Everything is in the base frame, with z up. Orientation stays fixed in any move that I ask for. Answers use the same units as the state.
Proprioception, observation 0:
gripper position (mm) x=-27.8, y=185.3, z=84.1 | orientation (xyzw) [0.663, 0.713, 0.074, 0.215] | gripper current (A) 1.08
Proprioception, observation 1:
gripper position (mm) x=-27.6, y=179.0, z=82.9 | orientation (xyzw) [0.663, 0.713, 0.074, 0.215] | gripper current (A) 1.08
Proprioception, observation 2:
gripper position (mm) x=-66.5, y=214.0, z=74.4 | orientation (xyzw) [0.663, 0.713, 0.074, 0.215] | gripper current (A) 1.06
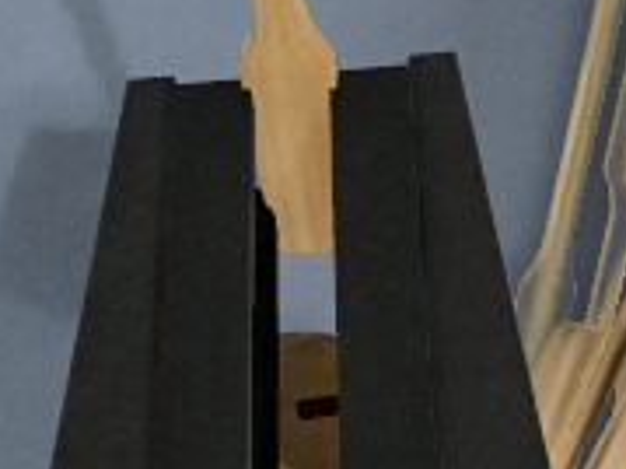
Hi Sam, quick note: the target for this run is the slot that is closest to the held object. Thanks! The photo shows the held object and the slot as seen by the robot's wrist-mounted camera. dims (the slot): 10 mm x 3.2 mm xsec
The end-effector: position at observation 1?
x=-27.6, y=179.0, z=82.9
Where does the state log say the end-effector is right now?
x=-66.5, y=214.0, z=74.4
